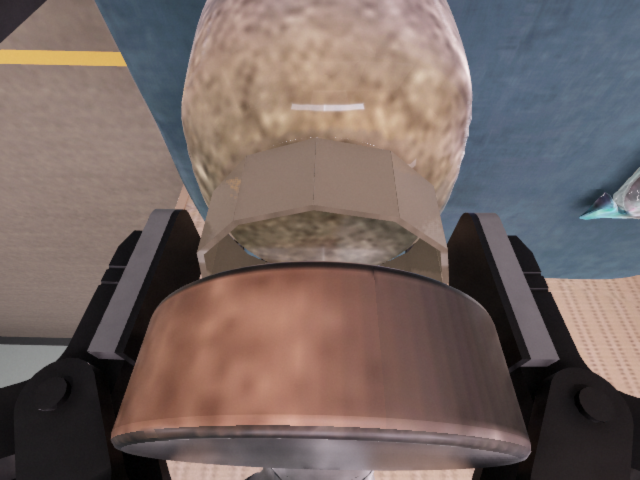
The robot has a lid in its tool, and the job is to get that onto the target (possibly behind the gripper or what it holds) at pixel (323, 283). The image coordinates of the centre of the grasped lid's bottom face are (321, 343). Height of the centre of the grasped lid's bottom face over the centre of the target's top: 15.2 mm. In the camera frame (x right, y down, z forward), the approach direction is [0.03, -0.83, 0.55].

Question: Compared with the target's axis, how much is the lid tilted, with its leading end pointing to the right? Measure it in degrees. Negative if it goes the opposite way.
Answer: -0.1
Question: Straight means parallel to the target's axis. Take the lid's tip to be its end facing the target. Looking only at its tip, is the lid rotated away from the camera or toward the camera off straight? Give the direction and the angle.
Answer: Away from the camera, 3.2°
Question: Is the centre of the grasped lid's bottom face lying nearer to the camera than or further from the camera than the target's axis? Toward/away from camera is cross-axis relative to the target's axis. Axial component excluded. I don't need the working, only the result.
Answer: nearer
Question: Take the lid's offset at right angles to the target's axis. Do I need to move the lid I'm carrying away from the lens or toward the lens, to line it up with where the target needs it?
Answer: I need to move it away from the lens.
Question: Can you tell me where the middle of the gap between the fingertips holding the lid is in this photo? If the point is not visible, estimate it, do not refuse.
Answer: (323, 229)
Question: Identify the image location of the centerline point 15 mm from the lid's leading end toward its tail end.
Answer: (319, 425)
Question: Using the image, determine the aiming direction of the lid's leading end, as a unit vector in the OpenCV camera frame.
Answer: [0.02, -0.80, 0.60]
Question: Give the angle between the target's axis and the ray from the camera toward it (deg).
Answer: 64.0°
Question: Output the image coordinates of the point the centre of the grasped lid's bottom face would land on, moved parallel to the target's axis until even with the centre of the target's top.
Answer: (323, 278)
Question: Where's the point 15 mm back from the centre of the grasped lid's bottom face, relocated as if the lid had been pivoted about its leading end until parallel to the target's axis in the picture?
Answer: (319, 426)
